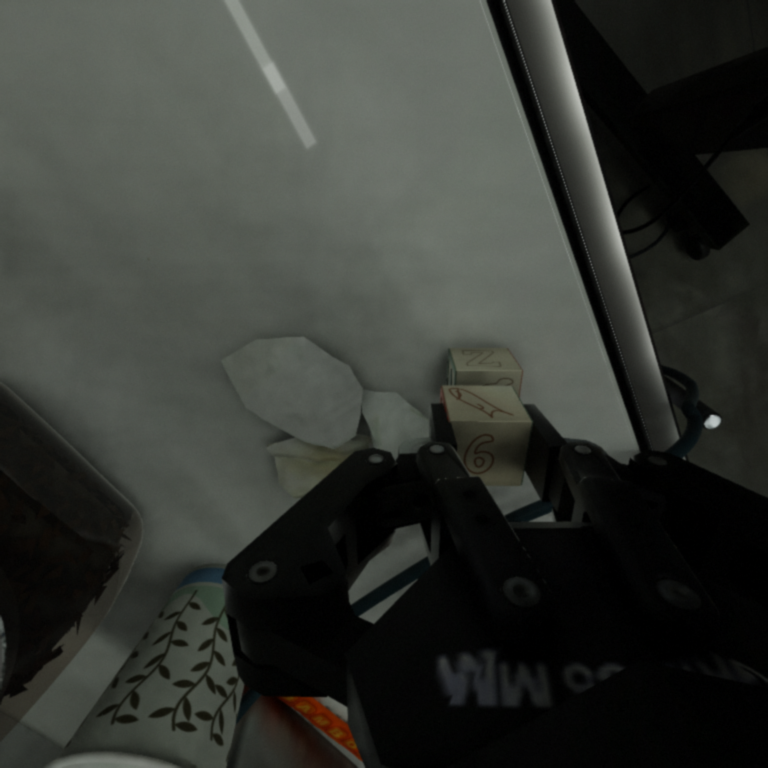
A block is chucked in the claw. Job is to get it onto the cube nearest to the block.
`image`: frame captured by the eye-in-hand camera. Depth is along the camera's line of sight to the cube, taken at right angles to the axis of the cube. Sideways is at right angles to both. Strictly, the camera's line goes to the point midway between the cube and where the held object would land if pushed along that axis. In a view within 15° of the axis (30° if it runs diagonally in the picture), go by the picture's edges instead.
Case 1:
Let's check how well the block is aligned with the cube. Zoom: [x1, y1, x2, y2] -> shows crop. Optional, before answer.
[390, 320, 590, 520]
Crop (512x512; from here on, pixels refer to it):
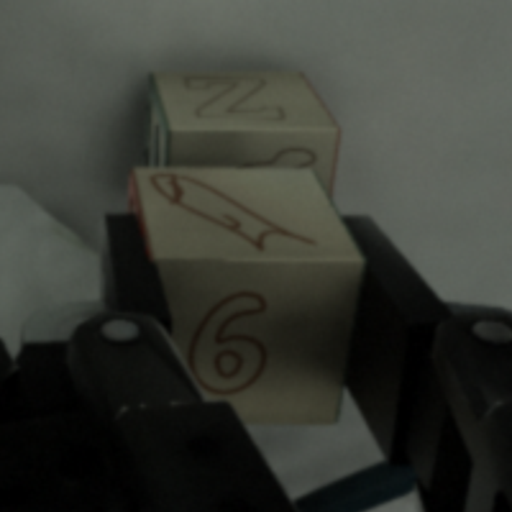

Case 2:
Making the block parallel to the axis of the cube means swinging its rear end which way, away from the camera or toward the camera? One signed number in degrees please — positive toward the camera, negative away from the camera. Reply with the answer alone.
0

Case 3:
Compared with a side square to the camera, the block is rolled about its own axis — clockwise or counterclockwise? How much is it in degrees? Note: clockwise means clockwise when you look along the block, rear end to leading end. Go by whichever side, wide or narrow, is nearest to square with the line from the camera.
clockwise, 20 degrees

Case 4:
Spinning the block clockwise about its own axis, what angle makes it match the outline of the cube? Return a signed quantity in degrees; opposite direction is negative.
0
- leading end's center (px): (213, 243)
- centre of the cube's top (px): (246, 203)
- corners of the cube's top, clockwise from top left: (166, 129), (343, 128), (321, 274), (157, 273)
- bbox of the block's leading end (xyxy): [121, 166, 314, 315]
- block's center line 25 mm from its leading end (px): (241, 328)
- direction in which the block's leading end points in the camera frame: [0.03, -0.44, 0.90]
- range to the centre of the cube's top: 19.5 cm
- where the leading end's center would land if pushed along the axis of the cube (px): (202, 210)
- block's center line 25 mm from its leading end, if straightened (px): (241, 327)
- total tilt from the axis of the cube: 0 degrees
